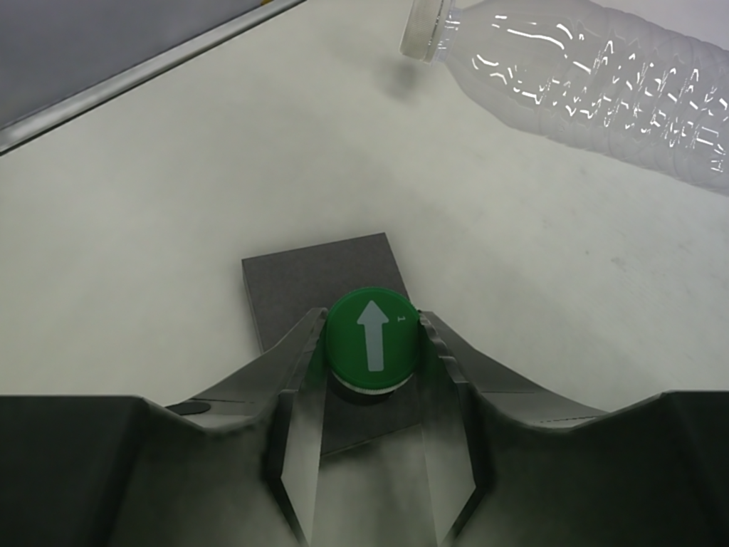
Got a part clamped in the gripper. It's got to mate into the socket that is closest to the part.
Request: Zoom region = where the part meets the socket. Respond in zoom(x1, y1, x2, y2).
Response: zoom(270, 250, 460, 440)
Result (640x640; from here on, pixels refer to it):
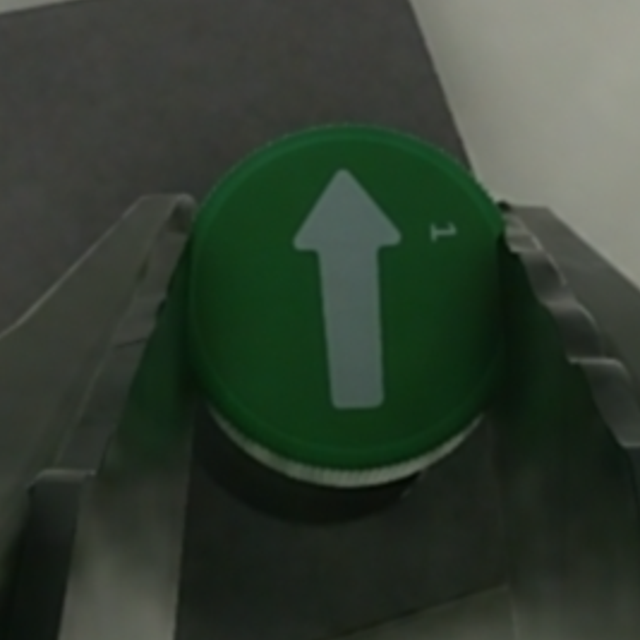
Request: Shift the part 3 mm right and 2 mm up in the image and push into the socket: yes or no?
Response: No. Tilt the part's top 10.7° right and 6.7° up in the image, pivoting on its lower end. Then make that move, and guide it straight in.
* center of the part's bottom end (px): [346, 316]
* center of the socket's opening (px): [314, 374]
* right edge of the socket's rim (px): [456, 381]
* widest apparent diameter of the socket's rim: 295 px
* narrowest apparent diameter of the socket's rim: 280 px
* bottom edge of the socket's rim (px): [314, 524]
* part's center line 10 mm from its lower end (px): [349, 294]
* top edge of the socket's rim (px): [314, 235]
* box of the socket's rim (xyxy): [168, 235, 455, 524]
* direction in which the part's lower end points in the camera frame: [-0.01, 0.32, 0.95]
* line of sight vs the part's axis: 10.3°
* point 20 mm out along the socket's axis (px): [354, 321]
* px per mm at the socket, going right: 9.1
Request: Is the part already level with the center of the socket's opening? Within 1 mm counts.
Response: no
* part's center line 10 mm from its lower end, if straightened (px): [371, 282]
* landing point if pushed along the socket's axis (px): [289, 395]
